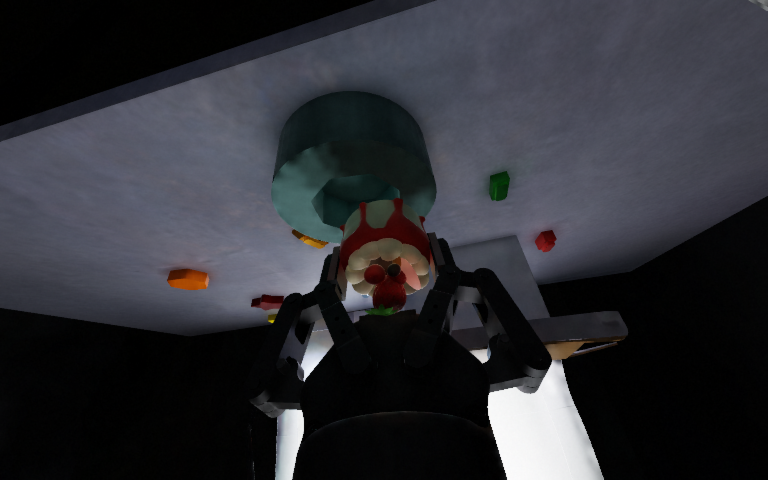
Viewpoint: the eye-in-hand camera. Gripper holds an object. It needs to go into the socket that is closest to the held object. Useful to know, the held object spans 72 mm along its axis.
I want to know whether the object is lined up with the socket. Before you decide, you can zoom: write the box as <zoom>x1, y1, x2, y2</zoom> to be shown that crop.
<zoom>240, 110, 480, 350</zoom>
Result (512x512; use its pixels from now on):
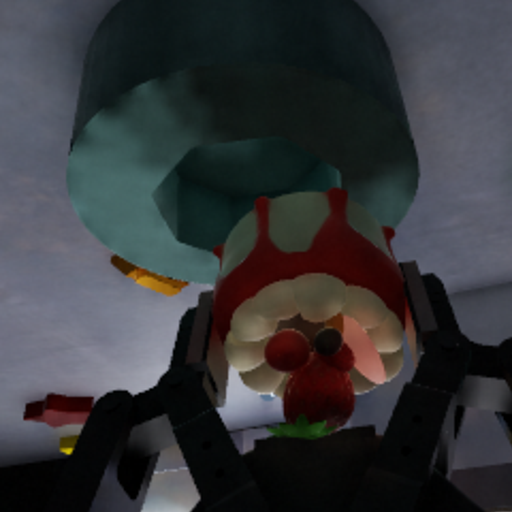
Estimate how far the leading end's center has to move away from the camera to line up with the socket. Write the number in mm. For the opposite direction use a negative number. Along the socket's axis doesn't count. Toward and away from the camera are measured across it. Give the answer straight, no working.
-13.0
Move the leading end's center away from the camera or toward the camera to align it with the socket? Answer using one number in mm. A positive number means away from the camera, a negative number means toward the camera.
-13.0
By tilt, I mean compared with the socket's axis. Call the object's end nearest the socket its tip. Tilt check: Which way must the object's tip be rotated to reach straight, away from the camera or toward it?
The tip must be rotated 18° toward the camera.
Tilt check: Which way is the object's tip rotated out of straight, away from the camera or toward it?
The tip is rotated 18° away from the camera.
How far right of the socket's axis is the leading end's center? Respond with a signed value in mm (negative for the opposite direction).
18.6
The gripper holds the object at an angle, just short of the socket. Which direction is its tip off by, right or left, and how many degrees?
Right, 2 degrees
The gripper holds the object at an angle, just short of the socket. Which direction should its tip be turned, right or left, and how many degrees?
Left, 2 degrees
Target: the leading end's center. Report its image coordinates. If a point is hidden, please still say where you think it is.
(305, 264)
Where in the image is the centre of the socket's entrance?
(250, 206)
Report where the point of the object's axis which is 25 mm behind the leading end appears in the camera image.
(309, 312)
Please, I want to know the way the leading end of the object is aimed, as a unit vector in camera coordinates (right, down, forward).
[-0.06, -0.67, 0.74]
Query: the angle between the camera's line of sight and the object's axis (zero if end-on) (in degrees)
41
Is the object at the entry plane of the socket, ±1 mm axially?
no
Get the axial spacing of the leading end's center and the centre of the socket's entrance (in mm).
19.4
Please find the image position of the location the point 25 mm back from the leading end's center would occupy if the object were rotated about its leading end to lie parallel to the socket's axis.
(311, 325)
